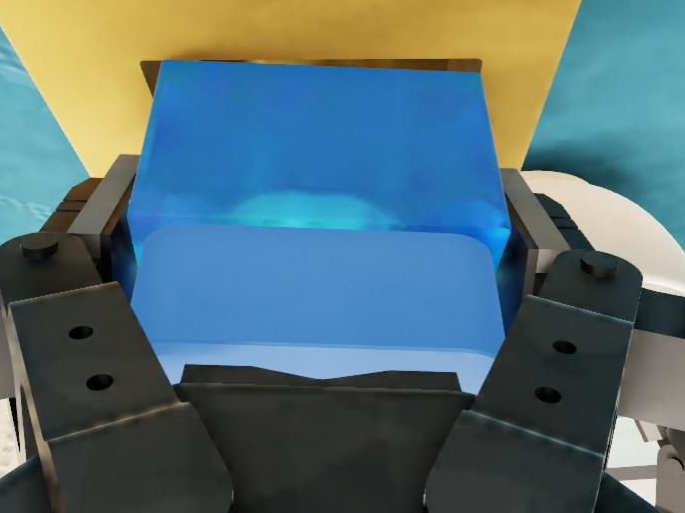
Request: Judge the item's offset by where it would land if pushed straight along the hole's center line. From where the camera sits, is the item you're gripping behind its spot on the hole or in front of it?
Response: In front
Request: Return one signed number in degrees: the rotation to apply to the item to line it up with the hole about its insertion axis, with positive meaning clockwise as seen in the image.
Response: -5
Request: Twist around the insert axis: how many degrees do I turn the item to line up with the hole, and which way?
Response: 5°, counterclockwise
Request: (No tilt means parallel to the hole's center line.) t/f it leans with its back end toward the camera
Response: true
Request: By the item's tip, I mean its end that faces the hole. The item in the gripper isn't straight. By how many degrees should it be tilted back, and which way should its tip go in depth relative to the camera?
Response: 11°, tip toward the camera
